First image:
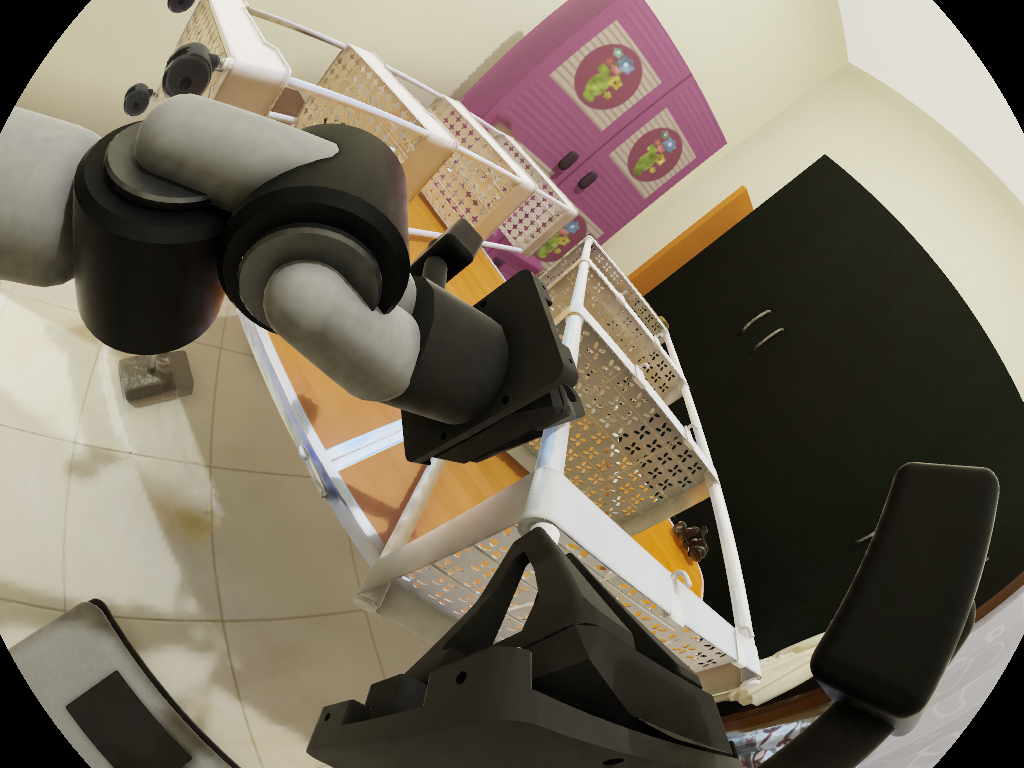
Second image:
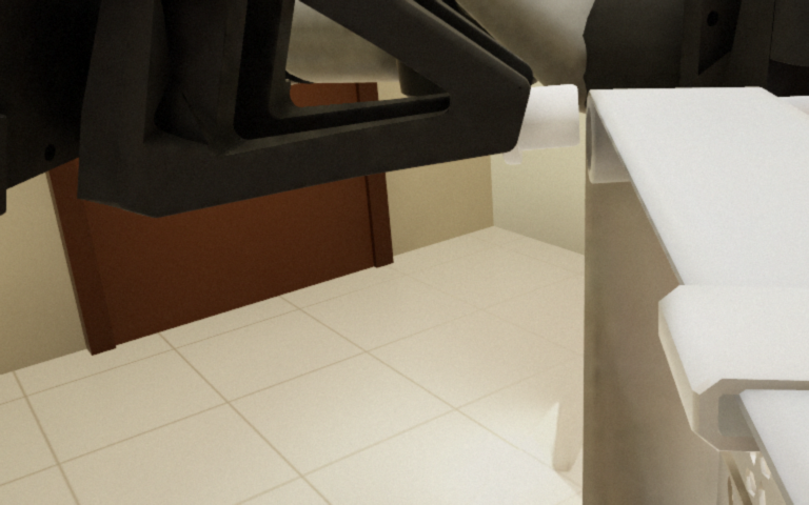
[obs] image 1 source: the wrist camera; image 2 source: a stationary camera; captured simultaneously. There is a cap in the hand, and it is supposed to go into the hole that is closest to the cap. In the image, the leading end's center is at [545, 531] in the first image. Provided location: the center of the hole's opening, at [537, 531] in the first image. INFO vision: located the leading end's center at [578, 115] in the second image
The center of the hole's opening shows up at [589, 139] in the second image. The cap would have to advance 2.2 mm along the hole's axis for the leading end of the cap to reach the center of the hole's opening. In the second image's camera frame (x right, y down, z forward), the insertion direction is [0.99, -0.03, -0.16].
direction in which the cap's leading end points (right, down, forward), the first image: [0.26, -0.48, 0.84]
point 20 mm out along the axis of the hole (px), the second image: [494, 144]
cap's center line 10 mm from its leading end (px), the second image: [530, 118]
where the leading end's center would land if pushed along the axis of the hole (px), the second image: [589, 114]
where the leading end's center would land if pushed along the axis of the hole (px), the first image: [546, 527]
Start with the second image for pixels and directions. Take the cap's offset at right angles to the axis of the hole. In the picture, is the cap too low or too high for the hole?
It's too high in the picture.
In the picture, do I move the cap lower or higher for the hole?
Move it lower in the picture.
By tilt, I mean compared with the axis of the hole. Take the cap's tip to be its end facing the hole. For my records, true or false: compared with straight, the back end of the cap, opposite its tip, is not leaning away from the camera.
False
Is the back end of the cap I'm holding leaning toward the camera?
No.
